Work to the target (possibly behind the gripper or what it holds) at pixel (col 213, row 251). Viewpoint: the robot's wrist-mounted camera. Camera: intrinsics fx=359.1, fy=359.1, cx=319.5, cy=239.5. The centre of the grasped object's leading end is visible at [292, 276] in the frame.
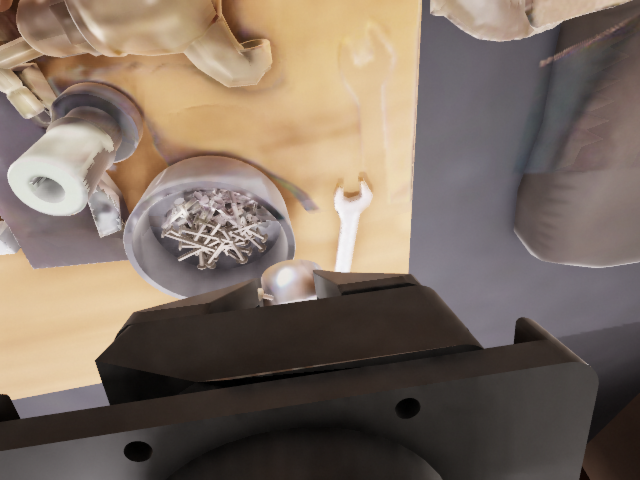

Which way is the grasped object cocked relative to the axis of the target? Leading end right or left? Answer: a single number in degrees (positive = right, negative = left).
-2

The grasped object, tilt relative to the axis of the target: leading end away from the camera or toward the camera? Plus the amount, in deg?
toward, 12 degrees

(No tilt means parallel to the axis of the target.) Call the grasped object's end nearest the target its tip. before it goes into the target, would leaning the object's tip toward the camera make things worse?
yes

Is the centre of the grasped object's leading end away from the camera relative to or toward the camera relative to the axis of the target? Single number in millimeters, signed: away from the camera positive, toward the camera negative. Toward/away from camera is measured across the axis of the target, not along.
3.1

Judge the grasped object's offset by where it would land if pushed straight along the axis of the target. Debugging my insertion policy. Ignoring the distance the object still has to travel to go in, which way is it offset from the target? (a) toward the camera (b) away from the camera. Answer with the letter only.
b

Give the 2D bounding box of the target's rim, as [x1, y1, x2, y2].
[132, 188, 287, 299]

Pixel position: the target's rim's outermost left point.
[133, 251]

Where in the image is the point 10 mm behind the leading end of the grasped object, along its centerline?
[294, 296]

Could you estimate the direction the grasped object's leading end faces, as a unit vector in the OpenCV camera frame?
[-0.13, -0.79, 0.59]

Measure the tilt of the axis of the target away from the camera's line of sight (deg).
43 degrees

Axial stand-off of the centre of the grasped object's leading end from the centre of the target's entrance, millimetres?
13.4 mm

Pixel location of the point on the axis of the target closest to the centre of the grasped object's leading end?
[211, 272]

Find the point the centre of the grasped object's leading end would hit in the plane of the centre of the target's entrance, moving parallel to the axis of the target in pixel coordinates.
[290, 256]
